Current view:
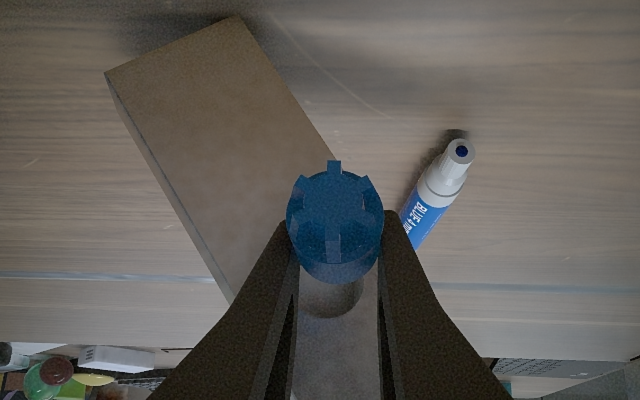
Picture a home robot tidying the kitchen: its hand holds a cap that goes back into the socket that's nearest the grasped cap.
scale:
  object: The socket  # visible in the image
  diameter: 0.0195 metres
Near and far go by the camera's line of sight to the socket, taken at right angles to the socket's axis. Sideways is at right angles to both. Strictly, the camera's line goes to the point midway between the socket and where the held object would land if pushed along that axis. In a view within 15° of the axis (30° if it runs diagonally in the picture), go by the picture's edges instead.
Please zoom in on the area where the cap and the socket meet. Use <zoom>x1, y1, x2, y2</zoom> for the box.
<zoom>220, 80, 460, 320</zoom>
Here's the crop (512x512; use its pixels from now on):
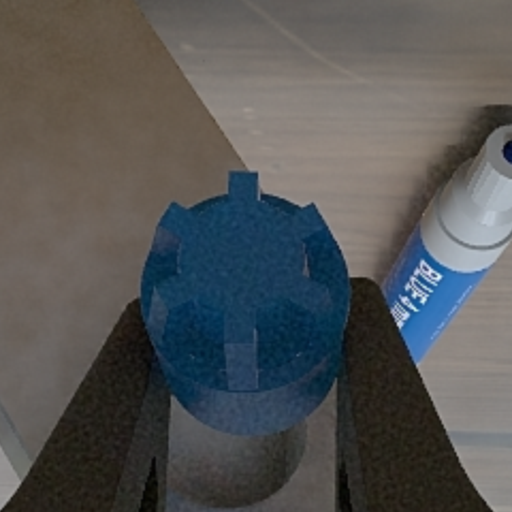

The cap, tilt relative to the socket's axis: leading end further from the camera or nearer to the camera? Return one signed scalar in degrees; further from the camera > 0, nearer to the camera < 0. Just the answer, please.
+6

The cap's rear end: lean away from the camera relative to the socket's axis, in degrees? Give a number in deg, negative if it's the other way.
-6

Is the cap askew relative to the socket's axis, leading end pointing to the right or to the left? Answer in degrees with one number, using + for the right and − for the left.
+7

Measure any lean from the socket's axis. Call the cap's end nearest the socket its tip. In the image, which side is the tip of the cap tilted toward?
Right

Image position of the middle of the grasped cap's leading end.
[250, 348]

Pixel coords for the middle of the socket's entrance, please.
[223, 425]

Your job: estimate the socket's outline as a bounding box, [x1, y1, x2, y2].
[139, 345, 306, 508]

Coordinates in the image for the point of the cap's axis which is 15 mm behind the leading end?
[246, 304]

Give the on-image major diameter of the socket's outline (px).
169

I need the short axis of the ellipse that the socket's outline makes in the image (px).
162

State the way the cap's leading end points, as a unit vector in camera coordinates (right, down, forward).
[0.05, 0.32, 0.95]

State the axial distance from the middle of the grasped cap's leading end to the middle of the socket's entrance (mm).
27.6

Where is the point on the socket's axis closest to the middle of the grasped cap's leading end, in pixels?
[253, 350]

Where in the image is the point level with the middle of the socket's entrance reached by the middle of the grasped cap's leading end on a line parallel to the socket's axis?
[221, 423]

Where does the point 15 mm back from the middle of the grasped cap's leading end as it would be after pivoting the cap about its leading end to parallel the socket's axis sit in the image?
[270, 295]
